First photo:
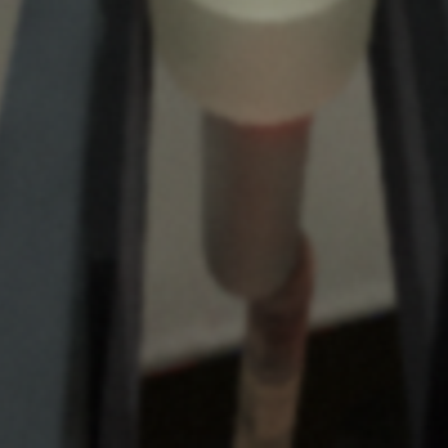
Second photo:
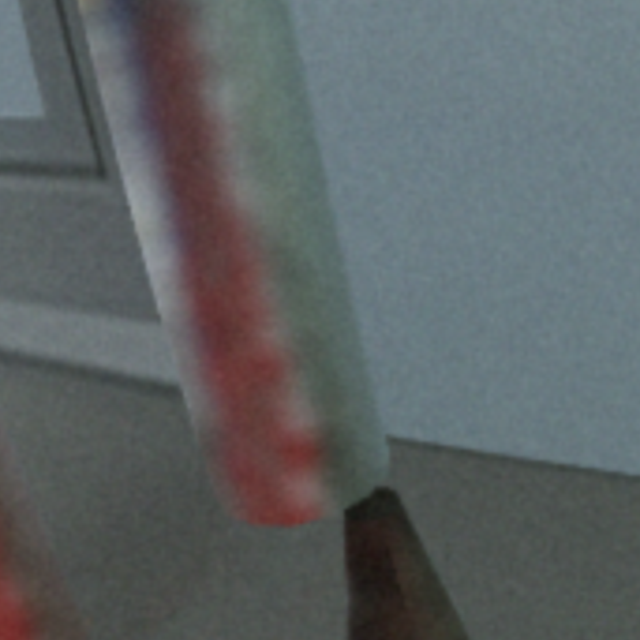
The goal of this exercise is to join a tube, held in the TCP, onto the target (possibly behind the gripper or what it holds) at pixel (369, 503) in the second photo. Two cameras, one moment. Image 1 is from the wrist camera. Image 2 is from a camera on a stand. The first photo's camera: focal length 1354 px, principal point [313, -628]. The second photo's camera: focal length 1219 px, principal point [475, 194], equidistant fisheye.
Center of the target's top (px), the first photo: [286, 235]
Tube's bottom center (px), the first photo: [250, 243]
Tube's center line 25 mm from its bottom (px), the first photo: [254, 168]
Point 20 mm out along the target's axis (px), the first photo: [293, 177]
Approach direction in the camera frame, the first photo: [-0.05, 0.76, 0.65]
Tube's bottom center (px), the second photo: [302, 474]
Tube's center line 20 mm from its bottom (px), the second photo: [230, 198]
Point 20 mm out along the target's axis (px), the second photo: [302, 226]
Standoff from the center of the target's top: 1.7 mm
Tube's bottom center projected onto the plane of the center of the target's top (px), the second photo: [307, 495]
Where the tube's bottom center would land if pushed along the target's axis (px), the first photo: [250, 248]
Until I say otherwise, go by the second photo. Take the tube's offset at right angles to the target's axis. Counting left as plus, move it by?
-3.9 mm
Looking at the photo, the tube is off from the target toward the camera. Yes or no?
No
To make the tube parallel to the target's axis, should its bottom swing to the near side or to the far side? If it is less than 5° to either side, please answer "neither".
neither
